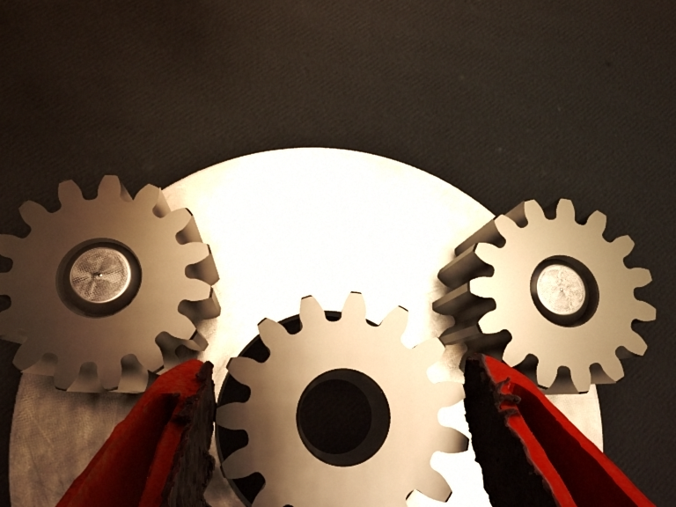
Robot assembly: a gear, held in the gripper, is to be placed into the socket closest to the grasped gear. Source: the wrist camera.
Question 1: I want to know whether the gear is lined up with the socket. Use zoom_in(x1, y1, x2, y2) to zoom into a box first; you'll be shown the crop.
zoom_in(50, 97, 460, 507)
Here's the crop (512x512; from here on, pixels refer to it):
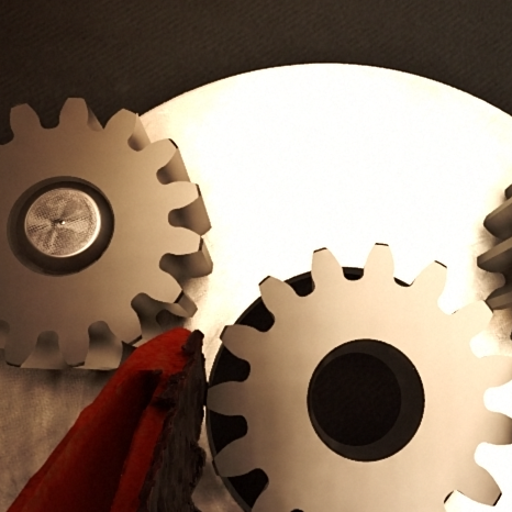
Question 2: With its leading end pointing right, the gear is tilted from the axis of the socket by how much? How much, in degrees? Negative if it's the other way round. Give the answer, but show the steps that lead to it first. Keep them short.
Leading end at (356, 398)
20 mm back along its center line: (363, 398)
If it were straight, that would be at (375, 402)
The difference has a component of 11.6 px left
At about 7.1 px/mm, that's 11.6 / 7.1 = 1.6 mm
Its back end leans asin(1.6 / 20) = 5° that way, so its leading end points right
Final answer: 5
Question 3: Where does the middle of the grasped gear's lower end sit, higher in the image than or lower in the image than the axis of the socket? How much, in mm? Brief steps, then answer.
Leading end at (356, 398), socket at (345, 402)
Gap along the axis ≈ 14.2 mm
Pushed straight in, it lands at (346, 396)
Its miss has a component of 6.2 px up in the image
Scale that way ≈ 5.6 px/mm
Offset = 6.2 / 5.6 = 1.1 mm
Final answer: Higher, 1.1 mm
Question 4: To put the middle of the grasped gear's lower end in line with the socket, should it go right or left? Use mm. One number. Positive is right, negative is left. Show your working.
Leading end at (356, 398), socket at (345, 402)
Gap along the axis ≈ 14.2 mm
Pushed straight in, it lands at (346, 396)
Its miss has a component of 1.0 px right
Scale that way ≈ 5.34 px/mm
Offset = 1.0 / 5.34 = 0.2 mm
Final answer: -0.2
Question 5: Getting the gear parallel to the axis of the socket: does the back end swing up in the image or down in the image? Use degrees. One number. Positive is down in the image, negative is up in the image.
1
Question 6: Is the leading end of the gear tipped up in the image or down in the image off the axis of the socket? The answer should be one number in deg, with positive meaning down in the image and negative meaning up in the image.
1
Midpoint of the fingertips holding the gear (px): (360, 383)
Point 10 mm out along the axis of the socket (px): (352, 404)
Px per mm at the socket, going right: 5.3
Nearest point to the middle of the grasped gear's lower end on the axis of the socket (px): (355, 405)
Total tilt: 5 degrees
